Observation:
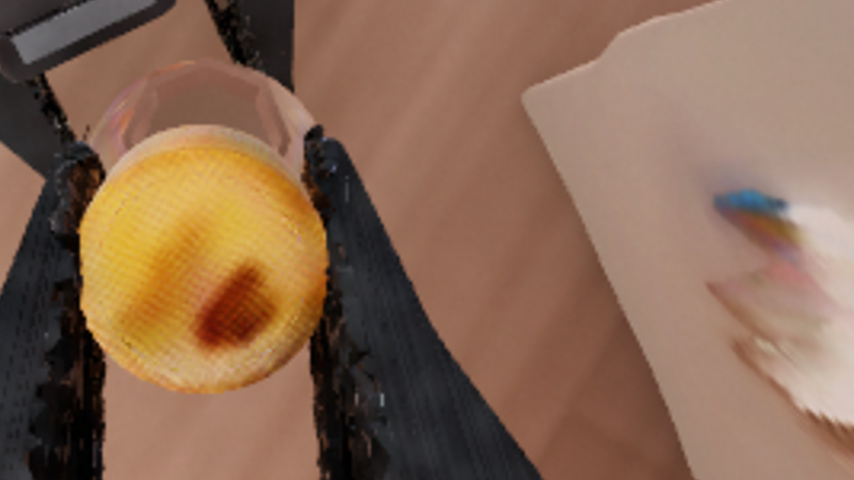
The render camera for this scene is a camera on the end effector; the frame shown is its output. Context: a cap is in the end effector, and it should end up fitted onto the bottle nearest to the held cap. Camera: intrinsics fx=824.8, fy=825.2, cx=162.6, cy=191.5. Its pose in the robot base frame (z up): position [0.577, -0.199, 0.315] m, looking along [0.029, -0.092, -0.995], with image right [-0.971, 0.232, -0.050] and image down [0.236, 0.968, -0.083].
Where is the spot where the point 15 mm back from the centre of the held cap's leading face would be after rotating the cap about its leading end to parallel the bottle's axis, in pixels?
(201, 230)
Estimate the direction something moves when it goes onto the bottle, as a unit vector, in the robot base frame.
[0.00, 0.00, -1.00]
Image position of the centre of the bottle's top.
(205, 138)
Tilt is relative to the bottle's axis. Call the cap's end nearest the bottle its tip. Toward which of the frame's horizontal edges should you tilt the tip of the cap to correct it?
Toward the bottom edge
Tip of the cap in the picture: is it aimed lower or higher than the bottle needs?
higher
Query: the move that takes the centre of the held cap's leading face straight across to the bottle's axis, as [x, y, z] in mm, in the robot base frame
[-4.2, -14.9, 0.0]
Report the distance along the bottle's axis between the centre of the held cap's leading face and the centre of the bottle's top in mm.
Unclear when looking along the axis: about 3 to 17 mm. A side view would settle it.
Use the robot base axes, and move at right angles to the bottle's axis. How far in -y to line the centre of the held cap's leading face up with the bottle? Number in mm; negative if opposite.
15
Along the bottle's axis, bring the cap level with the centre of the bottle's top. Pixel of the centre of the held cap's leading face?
(202, 236)
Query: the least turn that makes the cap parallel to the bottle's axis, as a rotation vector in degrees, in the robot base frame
[17, -5, 0]
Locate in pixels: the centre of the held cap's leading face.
(202, 234)
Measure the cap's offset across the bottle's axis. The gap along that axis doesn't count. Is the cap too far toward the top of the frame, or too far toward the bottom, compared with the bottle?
Too far toward the bottom
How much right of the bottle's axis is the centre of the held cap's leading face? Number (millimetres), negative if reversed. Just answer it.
-1
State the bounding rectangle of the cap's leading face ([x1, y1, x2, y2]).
[92, 124, 314, 338]
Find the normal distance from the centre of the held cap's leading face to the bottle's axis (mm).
15 mm
